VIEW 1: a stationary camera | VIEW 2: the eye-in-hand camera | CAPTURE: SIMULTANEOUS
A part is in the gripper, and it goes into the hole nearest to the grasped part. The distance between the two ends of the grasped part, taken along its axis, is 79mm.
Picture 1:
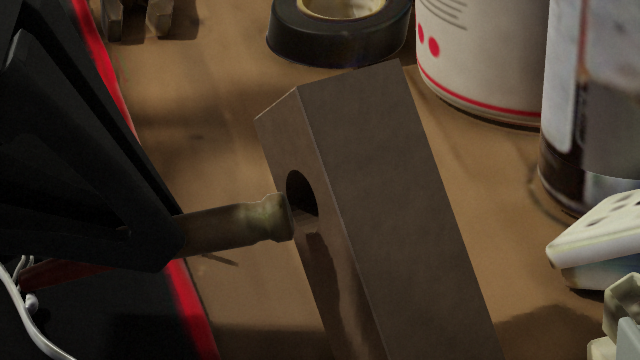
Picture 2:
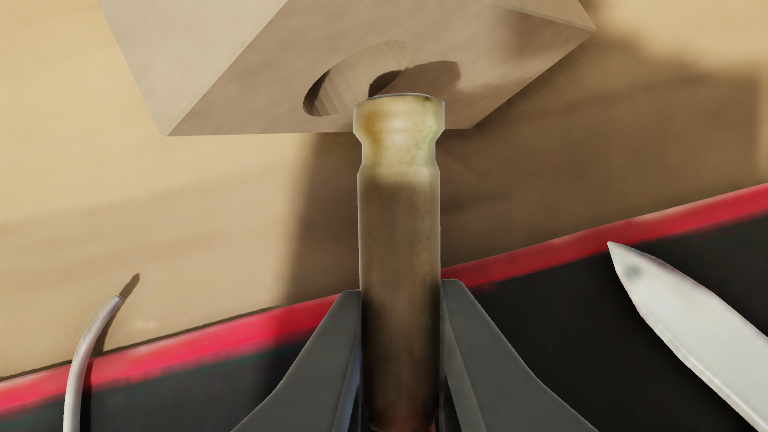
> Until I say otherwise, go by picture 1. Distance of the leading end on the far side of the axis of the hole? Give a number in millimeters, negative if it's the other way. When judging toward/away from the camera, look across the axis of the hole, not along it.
-3.6
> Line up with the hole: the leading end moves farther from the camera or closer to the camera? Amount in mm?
farther, 3.6 mm
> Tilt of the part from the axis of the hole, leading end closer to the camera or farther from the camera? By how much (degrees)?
closer, 27.1 degrees
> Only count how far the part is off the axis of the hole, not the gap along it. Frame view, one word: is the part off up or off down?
down
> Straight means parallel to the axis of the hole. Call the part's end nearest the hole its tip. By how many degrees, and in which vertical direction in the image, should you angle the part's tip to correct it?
4.3° up
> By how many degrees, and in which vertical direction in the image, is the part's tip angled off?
4.3° down
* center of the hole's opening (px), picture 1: (302, 202)
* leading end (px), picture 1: (290, 214)
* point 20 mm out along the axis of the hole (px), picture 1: (238, 221)
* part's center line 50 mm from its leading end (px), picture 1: (117, 254)
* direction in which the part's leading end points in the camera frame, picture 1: [0.97, -0.22, -0.07]
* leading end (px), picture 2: (398, 98)
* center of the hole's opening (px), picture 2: (357, 80)
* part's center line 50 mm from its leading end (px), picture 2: (412, 411)
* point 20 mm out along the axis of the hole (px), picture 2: (415, 185)
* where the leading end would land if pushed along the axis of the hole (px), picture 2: (381, 68)
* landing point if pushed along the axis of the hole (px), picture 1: (309, 209)
